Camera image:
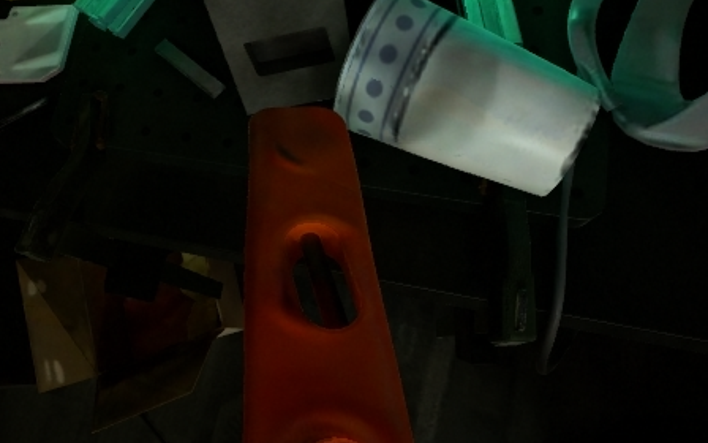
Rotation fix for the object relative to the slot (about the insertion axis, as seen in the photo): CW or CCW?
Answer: CCW
